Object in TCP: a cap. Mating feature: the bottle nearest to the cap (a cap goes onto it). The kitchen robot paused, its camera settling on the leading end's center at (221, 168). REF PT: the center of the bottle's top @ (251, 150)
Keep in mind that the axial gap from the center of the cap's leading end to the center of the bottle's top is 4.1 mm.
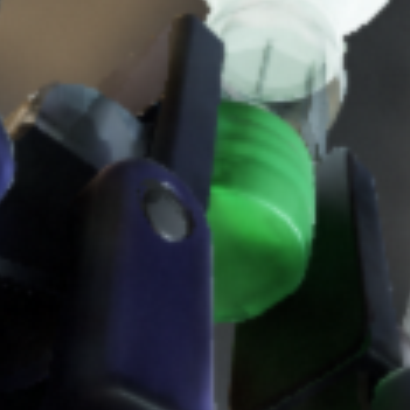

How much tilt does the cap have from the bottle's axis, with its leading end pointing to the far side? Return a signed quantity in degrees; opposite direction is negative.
3

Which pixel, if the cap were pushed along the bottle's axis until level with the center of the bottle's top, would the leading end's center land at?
(226, 148)

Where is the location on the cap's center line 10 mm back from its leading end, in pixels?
(214, 218)
